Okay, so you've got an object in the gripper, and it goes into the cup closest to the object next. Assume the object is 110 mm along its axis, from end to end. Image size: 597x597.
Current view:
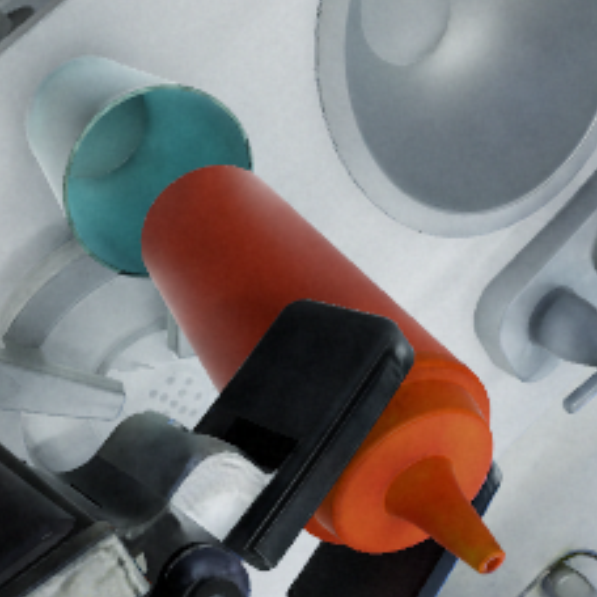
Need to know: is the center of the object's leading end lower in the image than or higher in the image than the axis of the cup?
Lower
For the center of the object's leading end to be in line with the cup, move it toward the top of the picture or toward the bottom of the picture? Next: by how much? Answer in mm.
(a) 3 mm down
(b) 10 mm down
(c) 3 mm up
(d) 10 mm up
d
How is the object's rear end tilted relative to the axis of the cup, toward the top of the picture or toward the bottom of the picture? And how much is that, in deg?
3° down
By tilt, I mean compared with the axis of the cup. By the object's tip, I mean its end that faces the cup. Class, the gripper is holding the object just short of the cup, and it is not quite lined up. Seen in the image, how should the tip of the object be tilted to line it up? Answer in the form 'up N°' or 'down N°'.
down 3°
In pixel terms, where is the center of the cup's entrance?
(162, 185)
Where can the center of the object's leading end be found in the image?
(211, 233)
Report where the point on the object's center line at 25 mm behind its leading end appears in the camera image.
(251, 282)
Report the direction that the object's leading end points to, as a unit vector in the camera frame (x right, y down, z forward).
[-0.37, -0.31, 0.88]
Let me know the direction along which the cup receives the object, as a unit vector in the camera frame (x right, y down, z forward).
[-0.44, -0.25, 0.86]
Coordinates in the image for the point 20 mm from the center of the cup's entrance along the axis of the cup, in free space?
(194, 213)
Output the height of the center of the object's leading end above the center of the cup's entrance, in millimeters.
9
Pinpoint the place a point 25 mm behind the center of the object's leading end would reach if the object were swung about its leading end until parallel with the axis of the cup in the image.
(259, 275)
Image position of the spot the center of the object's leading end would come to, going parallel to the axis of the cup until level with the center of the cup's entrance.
(196, 219)
